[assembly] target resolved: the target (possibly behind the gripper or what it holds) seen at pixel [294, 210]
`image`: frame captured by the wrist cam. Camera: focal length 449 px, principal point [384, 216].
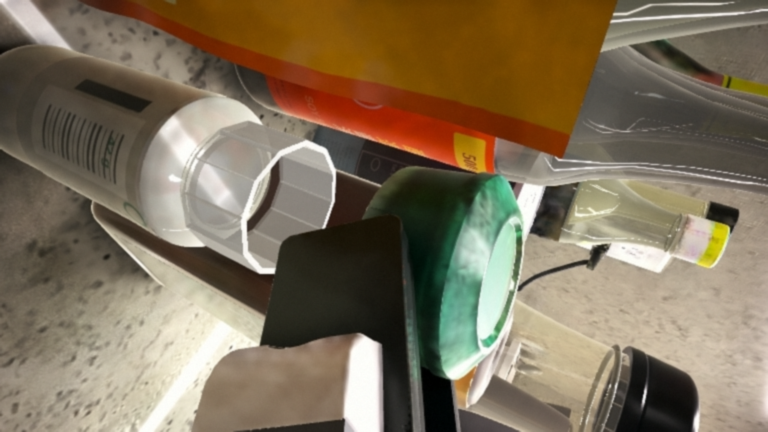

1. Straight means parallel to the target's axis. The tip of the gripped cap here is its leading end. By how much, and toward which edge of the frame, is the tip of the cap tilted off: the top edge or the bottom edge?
8° toward the bottom edge

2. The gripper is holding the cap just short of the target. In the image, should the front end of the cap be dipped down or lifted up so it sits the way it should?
up

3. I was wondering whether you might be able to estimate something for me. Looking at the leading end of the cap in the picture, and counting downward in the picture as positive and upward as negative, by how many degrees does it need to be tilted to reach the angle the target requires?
-8°

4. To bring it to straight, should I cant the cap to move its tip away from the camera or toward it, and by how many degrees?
Tip toward the camera, 7°

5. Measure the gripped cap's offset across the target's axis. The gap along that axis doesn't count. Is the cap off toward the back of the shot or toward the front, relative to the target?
Toward the back

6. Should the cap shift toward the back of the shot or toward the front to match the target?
Toward the front
